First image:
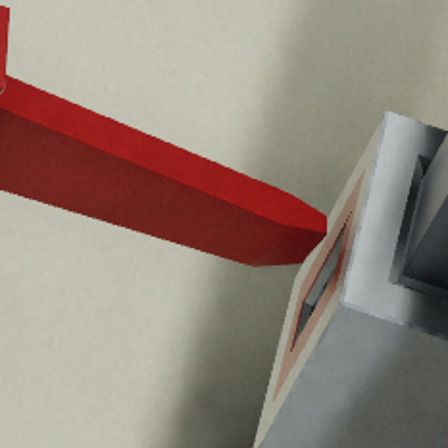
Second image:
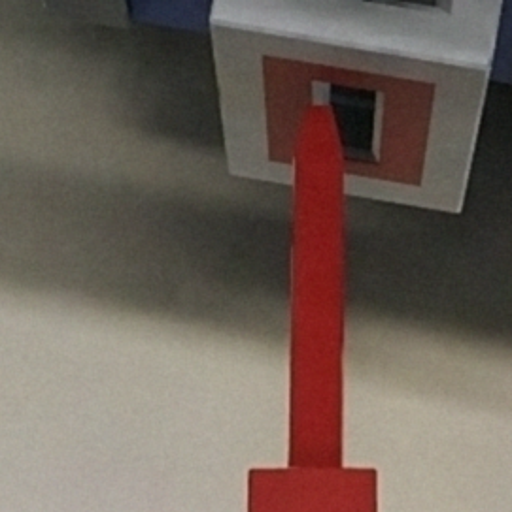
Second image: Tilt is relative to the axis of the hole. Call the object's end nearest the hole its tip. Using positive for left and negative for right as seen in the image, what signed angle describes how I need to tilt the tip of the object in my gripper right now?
-9°
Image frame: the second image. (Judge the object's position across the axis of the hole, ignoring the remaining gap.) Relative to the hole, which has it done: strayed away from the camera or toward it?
toward
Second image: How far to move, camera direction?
3.6 mm away from the camera.
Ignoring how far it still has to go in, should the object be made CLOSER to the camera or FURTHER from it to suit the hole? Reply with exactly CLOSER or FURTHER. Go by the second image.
FURTHER
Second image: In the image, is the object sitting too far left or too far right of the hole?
Left
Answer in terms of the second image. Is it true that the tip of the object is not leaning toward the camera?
Yes
